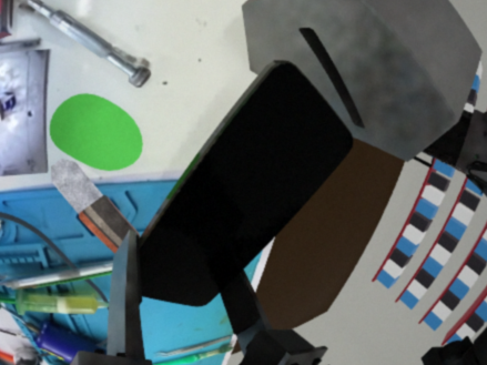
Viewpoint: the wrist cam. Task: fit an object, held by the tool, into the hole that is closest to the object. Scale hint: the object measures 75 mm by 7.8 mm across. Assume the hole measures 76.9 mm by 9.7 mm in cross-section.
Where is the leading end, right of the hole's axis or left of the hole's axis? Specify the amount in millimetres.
0.1 mm right
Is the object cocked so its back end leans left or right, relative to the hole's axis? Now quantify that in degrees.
2 degrees left
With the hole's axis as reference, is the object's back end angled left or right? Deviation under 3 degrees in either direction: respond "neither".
neither
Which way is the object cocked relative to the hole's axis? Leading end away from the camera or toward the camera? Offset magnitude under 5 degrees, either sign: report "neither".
Toward
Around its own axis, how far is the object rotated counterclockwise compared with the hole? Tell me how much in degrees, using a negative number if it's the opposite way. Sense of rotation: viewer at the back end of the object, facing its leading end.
5
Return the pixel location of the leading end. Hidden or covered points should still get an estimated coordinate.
[325, 101]
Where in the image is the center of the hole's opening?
[338, 84]
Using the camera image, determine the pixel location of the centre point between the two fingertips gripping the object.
[183, 265]
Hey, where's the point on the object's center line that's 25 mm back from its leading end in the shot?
[296, 137]
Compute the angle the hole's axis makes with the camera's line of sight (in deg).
61
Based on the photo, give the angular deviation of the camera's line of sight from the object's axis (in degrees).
75
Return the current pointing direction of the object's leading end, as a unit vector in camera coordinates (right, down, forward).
[0.61, -0.74, -0.29]
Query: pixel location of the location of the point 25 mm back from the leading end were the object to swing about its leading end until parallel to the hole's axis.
[299, 137]
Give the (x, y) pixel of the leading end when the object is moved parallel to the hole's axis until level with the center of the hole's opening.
[338, 84]
